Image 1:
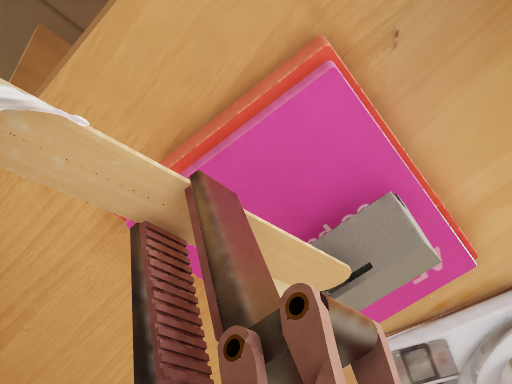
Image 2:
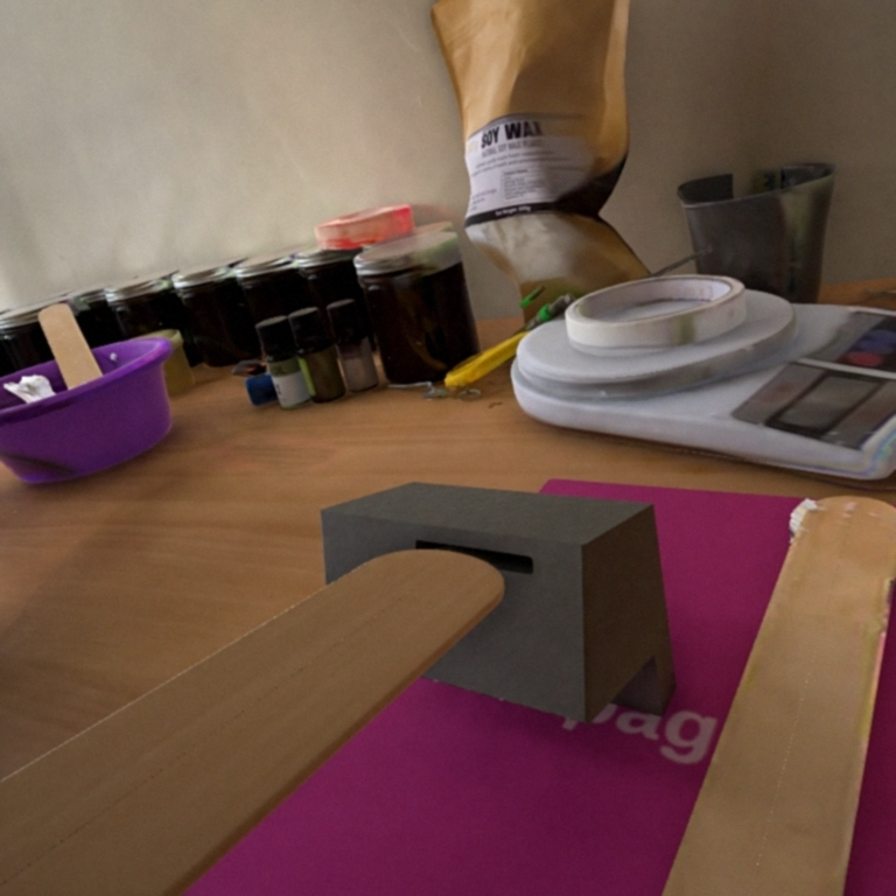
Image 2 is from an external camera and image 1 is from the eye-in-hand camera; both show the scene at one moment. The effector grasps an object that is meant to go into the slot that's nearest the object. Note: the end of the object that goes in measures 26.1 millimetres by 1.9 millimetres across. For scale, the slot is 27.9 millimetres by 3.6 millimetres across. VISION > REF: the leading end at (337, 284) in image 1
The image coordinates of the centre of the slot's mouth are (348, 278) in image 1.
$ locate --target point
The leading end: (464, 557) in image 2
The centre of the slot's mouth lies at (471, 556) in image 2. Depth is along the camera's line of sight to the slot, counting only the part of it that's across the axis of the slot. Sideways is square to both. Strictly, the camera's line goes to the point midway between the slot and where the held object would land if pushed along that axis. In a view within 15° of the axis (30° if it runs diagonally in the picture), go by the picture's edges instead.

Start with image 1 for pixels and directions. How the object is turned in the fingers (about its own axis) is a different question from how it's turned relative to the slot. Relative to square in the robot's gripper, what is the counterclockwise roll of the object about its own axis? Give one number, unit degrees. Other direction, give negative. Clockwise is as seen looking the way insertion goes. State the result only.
-6
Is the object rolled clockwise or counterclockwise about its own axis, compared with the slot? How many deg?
Clockwise, 7 deg
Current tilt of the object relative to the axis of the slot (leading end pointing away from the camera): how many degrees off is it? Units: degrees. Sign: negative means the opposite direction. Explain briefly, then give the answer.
If it were straight, the object would be seen about 25° from end-on
It's seen about 31° from end-on
Its back end leans 31 - 25 = 6° away from the camera, so its leading end points toward the camera
Answer: -6
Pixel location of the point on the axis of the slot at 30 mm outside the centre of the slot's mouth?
(325, 264)
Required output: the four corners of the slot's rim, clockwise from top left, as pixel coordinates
(324, 289), (370, 261), (373, 267), (327, 295)
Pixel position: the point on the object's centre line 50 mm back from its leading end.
(281, 257)
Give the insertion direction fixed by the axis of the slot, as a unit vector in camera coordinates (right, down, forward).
[0.51, 0.36, 0.78]
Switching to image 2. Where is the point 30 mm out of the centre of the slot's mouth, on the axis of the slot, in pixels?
(371, 604)
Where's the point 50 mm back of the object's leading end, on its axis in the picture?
(275, 691)
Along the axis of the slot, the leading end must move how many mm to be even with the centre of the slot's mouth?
8.6 mm
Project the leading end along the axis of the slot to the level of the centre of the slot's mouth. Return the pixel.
(488, 545)
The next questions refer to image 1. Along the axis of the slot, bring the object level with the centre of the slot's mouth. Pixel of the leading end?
(344, 287)
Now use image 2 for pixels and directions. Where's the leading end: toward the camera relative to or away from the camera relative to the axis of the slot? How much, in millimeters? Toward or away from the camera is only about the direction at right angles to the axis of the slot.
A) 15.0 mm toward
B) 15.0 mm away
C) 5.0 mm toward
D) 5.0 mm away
C
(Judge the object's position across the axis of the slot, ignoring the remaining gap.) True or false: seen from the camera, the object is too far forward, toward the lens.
True
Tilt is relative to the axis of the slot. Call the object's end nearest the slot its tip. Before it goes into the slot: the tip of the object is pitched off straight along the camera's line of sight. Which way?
Away from the lens
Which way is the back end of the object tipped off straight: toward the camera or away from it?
The back end is tipped toward the camera.
